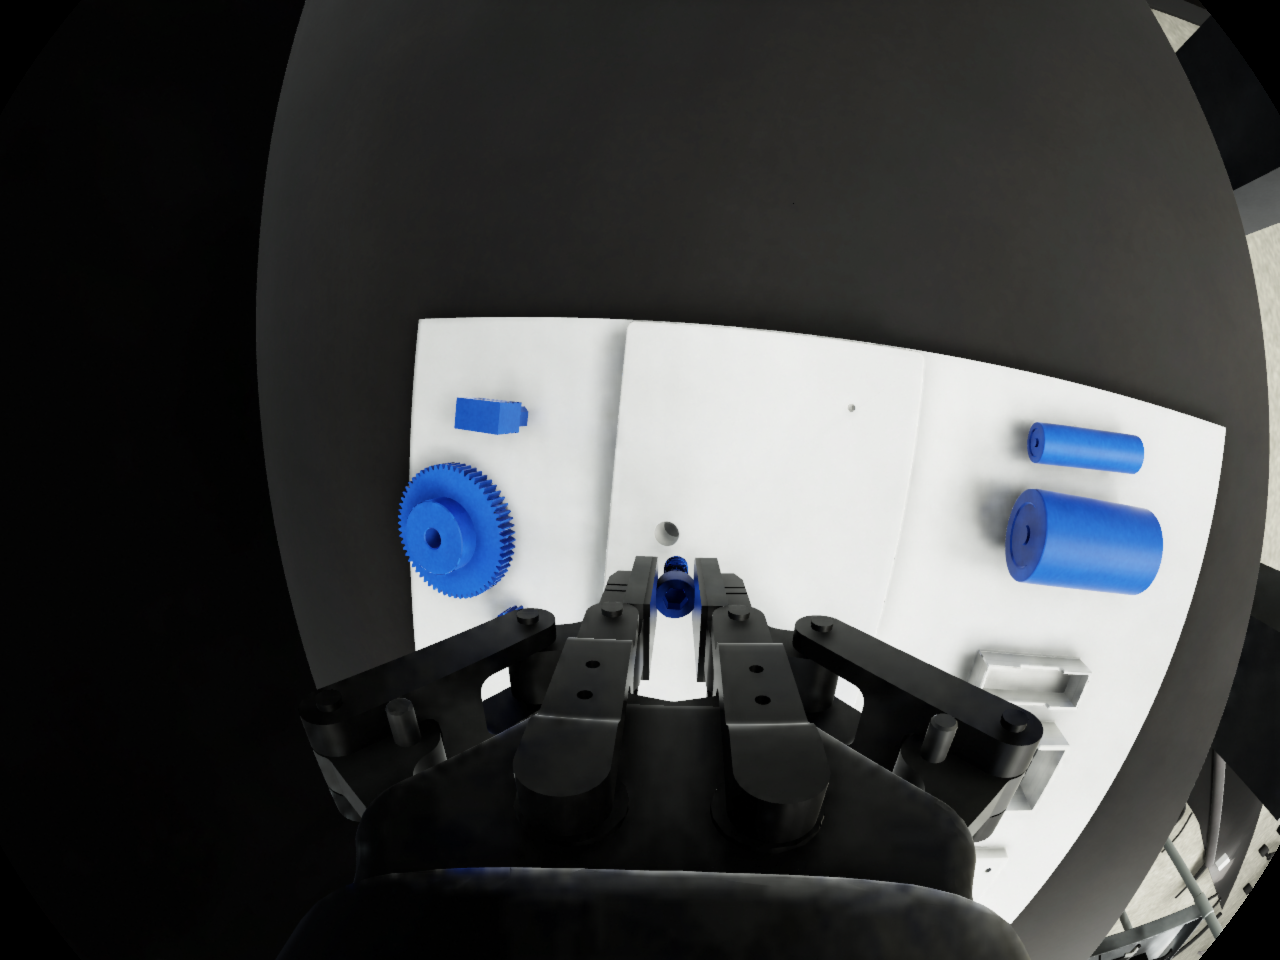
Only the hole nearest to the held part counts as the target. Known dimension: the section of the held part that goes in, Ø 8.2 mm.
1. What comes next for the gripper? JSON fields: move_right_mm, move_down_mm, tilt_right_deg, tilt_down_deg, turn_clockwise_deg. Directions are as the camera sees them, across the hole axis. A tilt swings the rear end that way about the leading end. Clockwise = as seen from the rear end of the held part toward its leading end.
{"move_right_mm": -5.8, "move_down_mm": -9.4, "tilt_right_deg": -13, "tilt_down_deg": -2, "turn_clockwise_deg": 0}

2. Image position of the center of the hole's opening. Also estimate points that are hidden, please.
(666, 533)

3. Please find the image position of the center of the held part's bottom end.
(676, 566)

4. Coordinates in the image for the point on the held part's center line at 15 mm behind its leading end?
(675, 582)

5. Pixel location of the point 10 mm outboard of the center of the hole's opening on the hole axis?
(659, 540)

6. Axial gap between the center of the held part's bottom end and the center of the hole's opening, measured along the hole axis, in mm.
9 mm

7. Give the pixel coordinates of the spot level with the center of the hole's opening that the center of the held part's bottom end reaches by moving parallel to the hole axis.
(681, 559)

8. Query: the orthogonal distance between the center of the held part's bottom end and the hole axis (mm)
11
